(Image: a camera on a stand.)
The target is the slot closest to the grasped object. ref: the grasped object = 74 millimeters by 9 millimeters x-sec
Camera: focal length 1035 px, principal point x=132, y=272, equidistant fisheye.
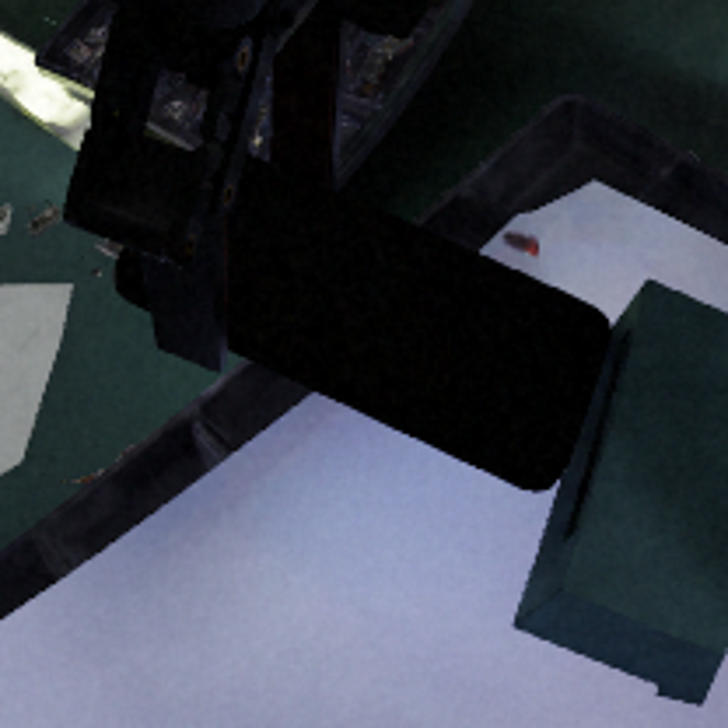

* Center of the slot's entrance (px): x=599, y=431
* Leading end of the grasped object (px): x=588, y=403
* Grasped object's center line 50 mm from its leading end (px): x=448, y=338
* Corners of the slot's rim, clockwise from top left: x=630, y=326, x=573, y=534, x=561, y=544, x=619, y=341
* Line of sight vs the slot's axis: 77°
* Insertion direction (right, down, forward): [0.89, 0.38, -0.25]
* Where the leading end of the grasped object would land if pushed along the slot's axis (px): x=600, y=408
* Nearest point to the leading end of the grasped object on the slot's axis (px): x=587, y=426
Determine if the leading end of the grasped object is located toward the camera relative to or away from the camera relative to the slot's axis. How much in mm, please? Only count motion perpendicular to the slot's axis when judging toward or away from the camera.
Hard to tell from this view: somewhere between 8 mm away and 28 mm away. I'd look again from closer, or from another side.
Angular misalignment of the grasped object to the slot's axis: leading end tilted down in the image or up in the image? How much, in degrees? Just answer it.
Down, 2°
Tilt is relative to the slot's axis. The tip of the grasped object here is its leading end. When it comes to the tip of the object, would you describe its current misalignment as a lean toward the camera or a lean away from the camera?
Toward
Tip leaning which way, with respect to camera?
Toward the camera.
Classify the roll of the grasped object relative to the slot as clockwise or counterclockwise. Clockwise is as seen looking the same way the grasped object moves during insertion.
Counterclockwise
